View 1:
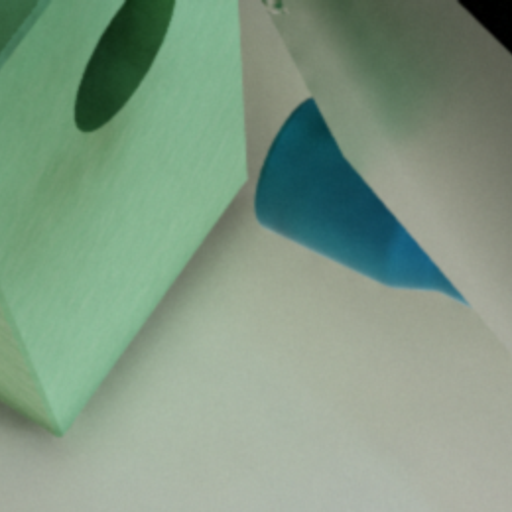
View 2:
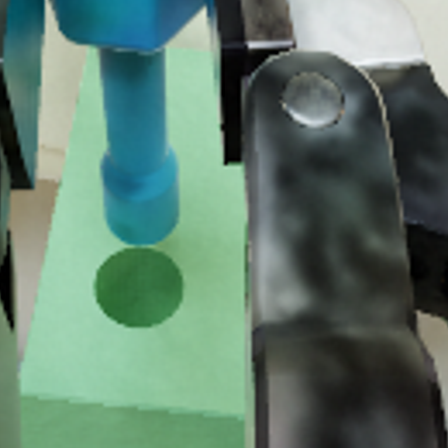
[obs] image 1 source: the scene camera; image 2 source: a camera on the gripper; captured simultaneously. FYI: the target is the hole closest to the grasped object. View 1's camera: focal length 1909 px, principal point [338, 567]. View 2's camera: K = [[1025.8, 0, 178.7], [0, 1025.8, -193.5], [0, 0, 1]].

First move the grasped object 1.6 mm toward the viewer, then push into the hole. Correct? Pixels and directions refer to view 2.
No. Swing the grasped object's back end 3.6 degrees to the right and 7.5 degrees away from the viewer, pivoting on its leading end. Then make that move, and slide it straight in.
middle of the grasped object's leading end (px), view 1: [288, 159]
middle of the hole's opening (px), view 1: [125, 54]
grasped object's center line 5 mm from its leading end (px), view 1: [338, 184]
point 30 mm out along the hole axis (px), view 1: [421, 238]
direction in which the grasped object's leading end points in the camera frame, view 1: [-0.86, -0.46, 0.21]
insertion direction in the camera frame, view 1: [-0.84, -0.54, 0.09]
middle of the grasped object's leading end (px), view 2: [142, 212]
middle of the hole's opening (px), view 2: [139, 285]
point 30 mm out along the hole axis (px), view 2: [146, 161]
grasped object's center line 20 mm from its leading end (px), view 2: [138, 137]
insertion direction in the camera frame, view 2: [-0.06, 0.86, 0.50]
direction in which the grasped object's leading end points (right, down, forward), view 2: [0.01, 0.79, 0.61]
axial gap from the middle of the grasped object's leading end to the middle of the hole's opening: 16.4 mm
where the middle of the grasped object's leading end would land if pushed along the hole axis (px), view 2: [138, 277]
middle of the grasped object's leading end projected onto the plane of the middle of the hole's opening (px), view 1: [129, 60]
